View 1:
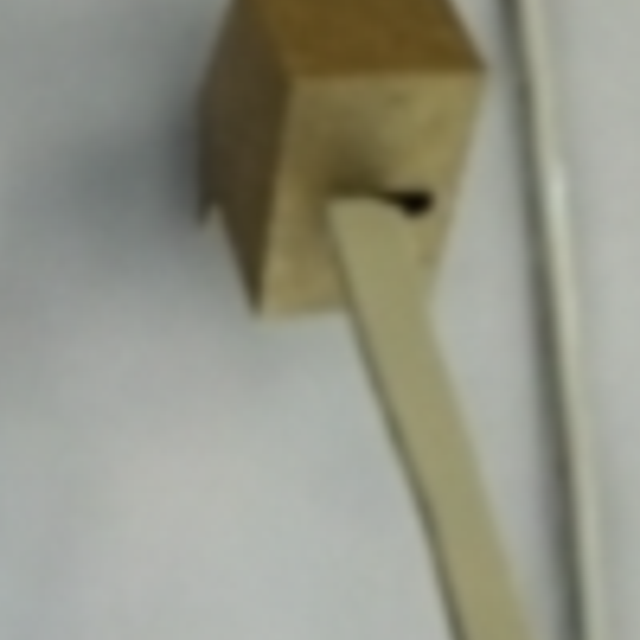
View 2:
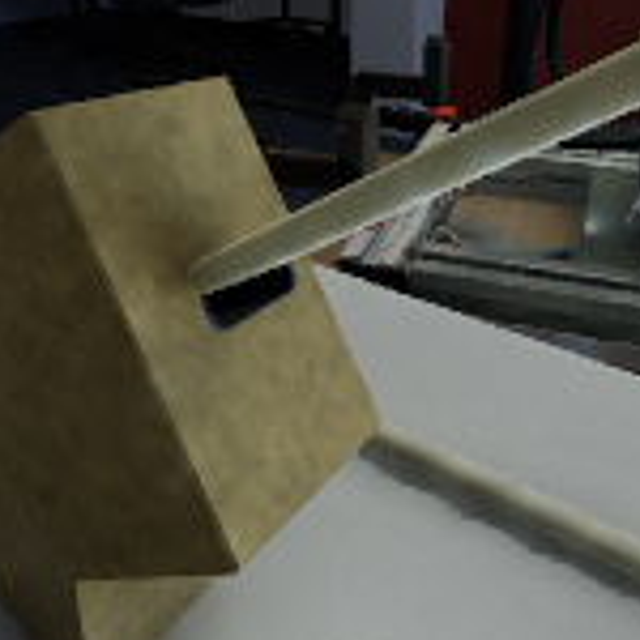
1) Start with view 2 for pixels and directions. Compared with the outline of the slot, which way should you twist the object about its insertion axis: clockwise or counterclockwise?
Twist it counterclockwise.
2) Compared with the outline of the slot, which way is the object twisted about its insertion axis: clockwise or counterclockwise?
It's twisted clockwise.
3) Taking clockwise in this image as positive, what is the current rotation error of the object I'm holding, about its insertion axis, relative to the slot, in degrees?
+5°
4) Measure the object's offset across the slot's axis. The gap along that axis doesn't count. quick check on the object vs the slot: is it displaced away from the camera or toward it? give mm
toward the camera, 5 mm
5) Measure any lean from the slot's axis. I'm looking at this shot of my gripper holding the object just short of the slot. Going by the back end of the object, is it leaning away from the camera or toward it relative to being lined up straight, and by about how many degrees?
Toward the camera, 7°
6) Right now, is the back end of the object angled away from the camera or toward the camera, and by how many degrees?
Toward the camera, 7 degrees
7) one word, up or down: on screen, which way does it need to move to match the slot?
down
